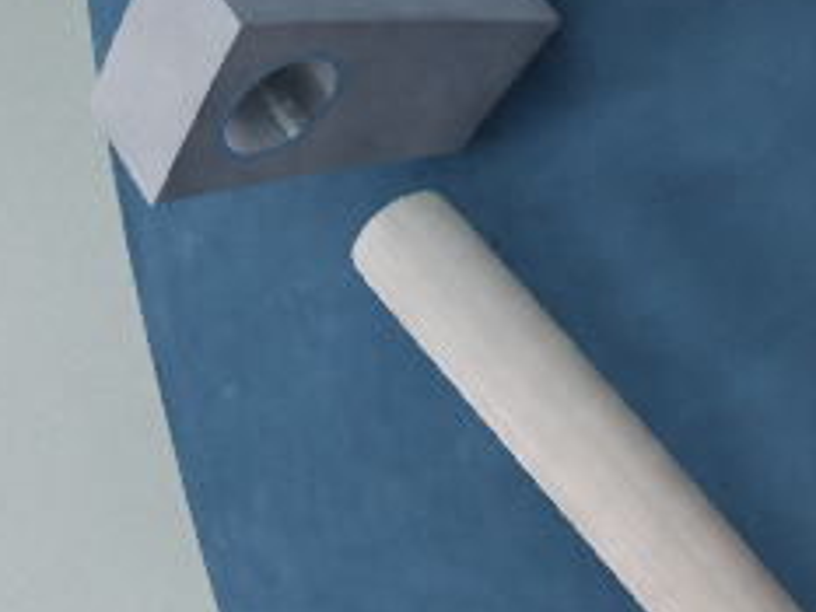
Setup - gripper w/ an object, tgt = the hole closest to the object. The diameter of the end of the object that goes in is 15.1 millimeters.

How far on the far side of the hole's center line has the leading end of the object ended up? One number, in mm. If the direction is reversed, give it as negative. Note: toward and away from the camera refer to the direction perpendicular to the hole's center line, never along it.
7.2

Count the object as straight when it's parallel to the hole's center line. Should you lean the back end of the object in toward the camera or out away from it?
toward

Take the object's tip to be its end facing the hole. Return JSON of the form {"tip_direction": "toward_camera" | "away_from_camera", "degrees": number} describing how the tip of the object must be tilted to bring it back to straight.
{"tip_direction": "away_from_camera", "degrees": 3.1}

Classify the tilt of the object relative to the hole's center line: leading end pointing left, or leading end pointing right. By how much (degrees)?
Left, 2.8 degrees

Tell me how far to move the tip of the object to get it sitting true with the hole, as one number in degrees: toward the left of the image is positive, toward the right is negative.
-2.8°
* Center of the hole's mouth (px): (281, 107)
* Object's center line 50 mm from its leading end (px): (633, 518)
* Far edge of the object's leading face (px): (399, 235)
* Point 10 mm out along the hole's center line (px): (318, 160)
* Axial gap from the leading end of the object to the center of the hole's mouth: 20.0 mm
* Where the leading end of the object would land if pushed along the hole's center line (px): (313, 116)
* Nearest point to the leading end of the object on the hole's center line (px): (359, 216)
